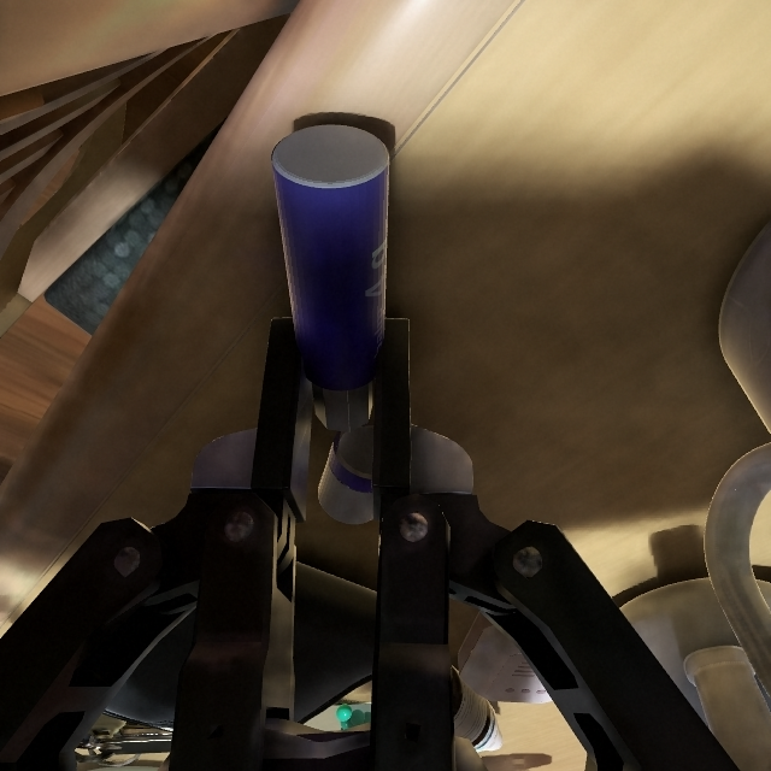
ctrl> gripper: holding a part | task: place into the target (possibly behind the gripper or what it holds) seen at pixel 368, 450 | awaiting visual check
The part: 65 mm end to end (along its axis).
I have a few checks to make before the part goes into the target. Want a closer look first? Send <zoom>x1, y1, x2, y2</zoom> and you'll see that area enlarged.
<zoom>170, 250, 450, 530</zoom>
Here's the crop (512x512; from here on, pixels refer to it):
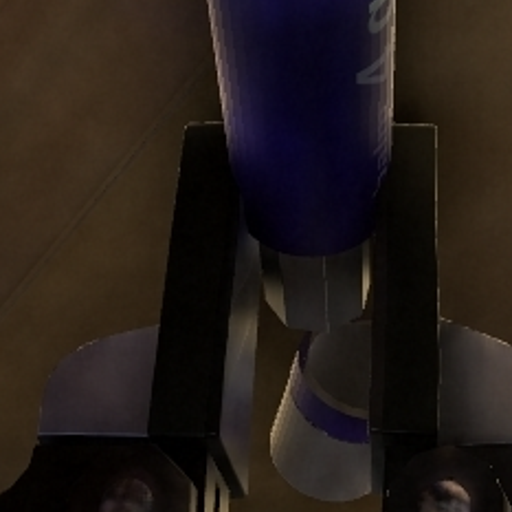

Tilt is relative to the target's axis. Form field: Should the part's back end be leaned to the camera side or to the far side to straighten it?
The back end should be leaned 11° to the far side.

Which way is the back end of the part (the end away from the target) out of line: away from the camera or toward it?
Toward it

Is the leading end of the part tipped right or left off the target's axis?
right

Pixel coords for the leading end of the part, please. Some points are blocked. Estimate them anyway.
[317, 290]

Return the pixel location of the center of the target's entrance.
[362, 365]

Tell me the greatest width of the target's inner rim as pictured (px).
111

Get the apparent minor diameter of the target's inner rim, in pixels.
82

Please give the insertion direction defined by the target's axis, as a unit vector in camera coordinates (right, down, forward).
[-0.28, 0.70, 0.66]

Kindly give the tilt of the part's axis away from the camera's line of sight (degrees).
37

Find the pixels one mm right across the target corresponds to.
7.4

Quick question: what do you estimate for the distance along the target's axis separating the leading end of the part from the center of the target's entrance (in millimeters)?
10

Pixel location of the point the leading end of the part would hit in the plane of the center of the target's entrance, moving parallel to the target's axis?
[300, 341]

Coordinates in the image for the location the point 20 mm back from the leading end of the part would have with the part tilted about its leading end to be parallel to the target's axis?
[357, 174]
